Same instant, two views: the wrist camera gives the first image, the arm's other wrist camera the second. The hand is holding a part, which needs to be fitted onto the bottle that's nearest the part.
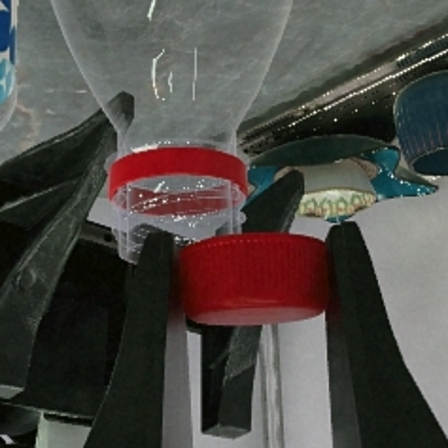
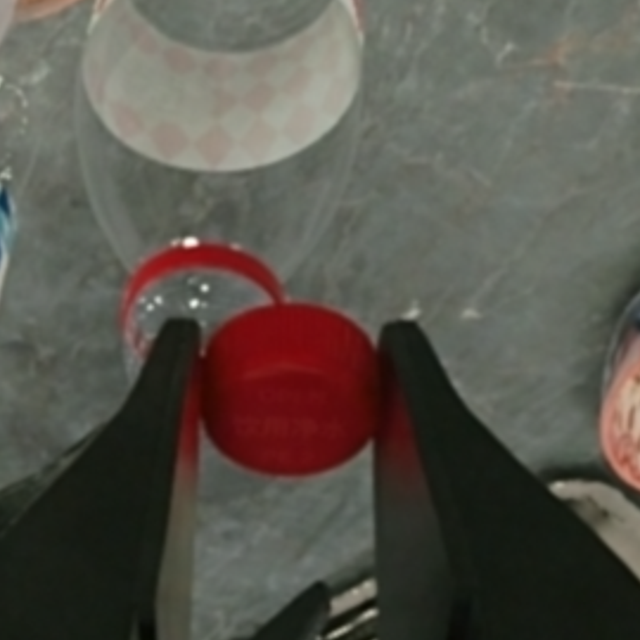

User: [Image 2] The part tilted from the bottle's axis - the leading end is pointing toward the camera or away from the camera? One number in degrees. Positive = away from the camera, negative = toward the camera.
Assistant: 0

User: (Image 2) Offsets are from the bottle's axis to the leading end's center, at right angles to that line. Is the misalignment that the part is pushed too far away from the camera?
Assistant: No

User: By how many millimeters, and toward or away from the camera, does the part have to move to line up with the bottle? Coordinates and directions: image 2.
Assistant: 3.3 mm away from the camera.

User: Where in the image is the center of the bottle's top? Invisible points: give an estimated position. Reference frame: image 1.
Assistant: (180, 254)

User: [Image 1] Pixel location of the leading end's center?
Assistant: (253, 251)

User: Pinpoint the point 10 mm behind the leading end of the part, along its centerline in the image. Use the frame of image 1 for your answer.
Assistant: (256, 302)

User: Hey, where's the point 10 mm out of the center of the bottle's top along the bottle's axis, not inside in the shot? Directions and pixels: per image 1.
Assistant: (182, 304)

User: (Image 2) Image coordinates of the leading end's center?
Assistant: (290, 368)

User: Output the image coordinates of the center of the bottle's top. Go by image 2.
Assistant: (201, 375)

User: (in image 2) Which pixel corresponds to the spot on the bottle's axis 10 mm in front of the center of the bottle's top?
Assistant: (198, 421)

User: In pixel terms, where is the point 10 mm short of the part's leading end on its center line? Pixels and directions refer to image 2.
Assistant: (290, 413)

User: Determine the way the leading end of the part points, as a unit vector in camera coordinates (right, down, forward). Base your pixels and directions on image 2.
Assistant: [-0.03, -0.72, 0.69]

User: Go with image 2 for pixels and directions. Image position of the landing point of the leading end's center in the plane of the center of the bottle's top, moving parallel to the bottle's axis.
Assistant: (289, 363)

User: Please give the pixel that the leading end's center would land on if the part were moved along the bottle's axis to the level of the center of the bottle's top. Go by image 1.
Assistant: (253, 245)
